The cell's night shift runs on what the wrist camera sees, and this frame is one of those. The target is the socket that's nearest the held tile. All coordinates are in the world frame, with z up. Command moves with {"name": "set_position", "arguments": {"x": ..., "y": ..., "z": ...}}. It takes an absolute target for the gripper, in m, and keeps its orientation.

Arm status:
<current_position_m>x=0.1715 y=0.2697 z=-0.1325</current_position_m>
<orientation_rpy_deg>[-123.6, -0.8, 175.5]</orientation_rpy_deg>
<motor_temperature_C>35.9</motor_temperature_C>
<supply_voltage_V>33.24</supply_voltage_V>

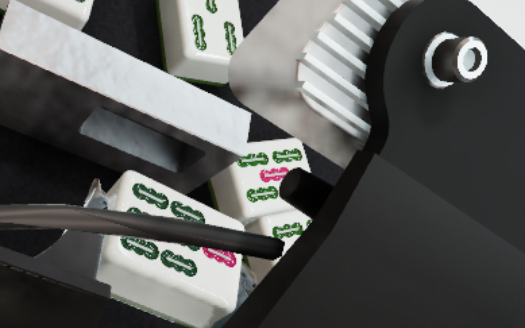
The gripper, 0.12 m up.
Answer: {"name": "set_position", "arguments": {"x": 0.1715, "y": 0.2697, "z": -0.0125}}
